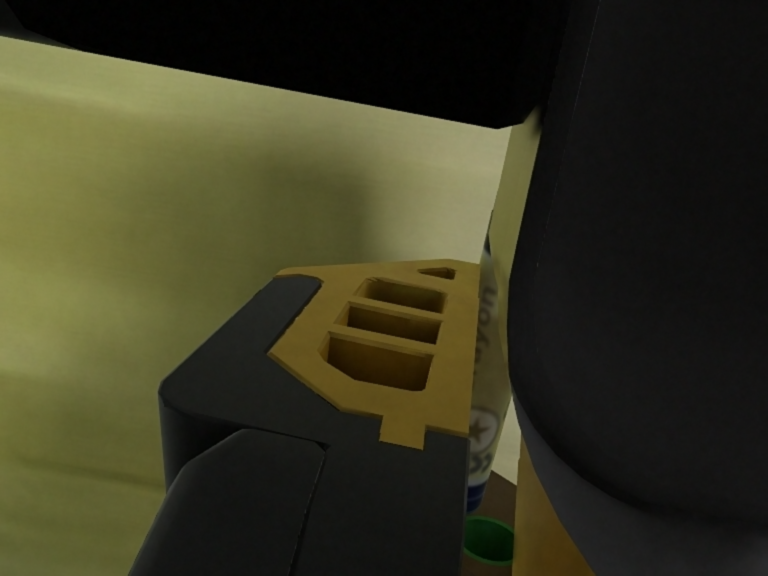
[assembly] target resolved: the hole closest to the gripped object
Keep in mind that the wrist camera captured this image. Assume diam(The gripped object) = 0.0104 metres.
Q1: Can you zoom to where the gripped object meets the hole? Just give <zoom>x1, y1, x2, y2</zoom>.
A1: <zoom>220, 186, 610, 576</zoom>
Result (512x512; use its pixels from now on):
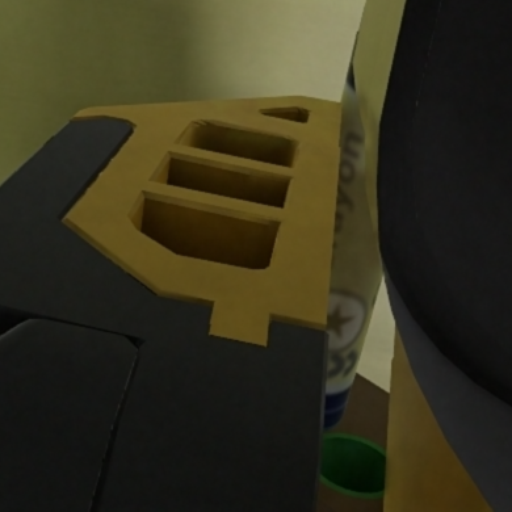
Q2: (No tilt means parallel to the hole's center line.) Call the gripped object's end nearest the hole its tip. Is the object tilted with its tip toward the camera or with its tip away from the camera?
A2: It's tilted 8° with its tip away from the camera.
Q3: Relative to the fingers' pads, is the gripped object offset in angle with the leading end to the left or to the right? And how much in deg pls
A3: 0°
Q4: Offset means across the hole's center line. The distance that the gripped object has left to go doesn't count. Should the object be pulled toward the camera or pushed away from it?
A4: pulled
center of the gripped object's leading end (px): (305, 410)
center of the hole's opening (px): (352, 464)
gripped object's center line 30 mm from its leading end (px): (352, 230)
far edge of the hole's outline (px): (357, 440)
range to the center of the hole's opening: 14.3 cm
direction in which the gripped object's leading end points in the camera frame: [-0.16, 0.88, 0.44]
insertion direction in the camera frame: [-0.18, 0.94, 0.30]
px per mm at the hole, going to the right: 7.5
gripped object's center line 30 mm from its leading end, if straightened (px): (353, 215)
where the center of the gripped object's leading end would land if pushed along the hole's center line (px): (299, 434)
